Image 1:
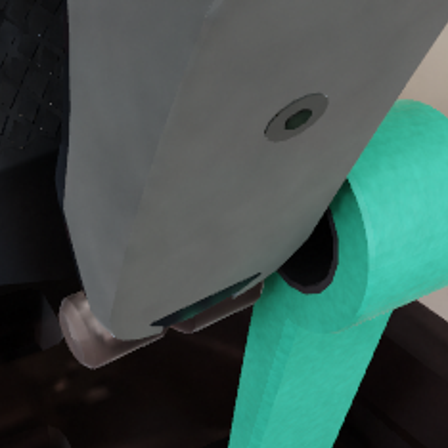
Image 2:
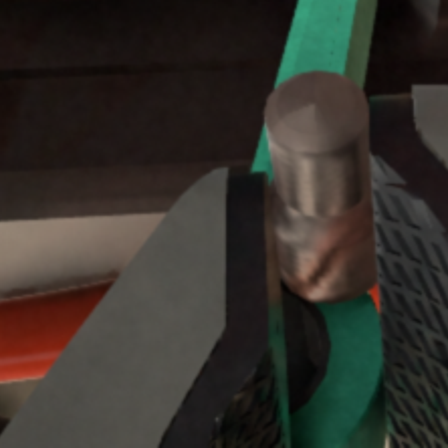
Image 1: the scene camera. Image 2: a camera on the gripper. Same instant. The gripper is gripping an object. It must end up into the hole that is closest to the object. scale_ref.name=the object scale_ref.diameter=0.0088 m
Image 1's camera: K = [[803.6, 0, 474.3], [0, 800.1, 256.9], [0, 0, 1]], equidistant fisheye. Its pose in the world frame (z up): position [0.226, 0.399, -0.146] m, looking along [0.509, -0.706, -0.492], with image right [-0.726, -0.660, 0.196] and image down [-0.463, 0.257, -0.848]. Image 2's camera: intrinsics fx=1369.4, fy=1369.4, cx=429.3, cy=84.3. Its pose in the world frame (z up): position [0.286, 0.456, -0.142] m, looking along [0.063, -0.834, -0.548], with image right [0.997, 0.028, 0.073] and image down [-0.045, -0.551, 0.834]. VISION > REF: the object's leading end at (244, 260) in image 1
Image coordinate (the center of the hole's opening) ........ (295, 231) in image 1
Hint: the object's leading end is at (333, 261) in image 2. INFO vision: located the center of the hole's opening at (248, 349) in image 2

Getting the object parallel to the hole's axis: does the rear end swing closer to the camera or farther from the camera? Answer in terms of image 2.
closer

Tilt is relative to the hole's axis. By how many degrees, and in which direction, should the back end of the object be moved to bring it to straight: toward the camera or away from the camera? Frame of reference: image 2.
6°, toward the camera
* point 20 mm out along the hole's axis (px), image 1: (106, 292)
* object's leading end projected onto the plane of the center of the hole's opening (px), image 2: (333, 265)

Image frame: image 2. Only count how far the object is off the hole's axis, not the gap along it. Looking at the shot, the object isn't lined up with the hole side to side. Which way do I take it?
Left
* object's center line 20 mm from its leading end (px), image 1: (73, 336)
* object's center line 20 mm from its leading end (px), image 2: (315, 105)
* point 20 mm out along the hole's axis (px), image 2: (217, 230)
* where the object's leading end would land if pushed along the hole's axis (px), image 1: (251, 258)
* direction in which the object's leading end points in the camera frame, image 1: [0.66, -0.35, 0.67]

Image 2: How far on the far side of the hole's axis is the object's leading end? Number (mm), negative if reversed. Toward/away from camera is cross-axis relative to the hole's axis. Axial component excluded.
6

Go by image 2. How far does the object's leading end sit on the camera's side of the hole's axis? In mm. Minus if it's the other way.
-6
